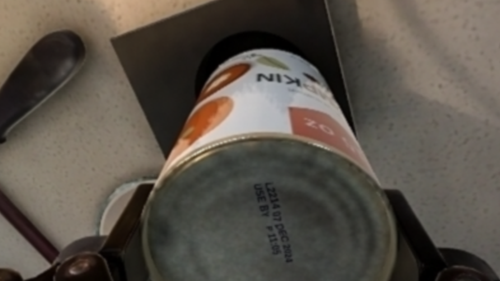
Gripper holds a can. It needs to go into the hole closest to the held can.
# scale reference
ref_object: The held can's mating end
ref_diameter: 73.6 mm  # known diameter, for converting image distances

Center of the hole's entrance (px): [254, 94]
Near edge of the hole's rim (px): [277, 35]
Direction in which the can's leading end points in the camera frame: [0.08, -0.43, 0.90]
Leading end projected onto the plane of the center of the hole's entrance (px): [269, 102]
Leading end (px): [264, 115]
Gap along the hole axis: 20.5 mm
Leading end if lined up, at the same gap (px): [249, 107]
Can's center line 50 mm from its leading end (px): [265, 156]
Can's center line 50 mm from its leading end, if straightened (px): [249, 160]

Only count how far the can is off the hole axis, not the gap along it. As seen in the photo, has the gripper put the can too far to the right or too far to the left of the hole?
It has put it too far to the right.

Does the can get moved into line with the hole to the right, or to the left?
left

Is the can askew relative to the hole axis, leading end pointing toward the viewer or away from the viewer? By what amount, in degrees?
Away, 4.9°
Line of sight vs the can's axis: 20.7°
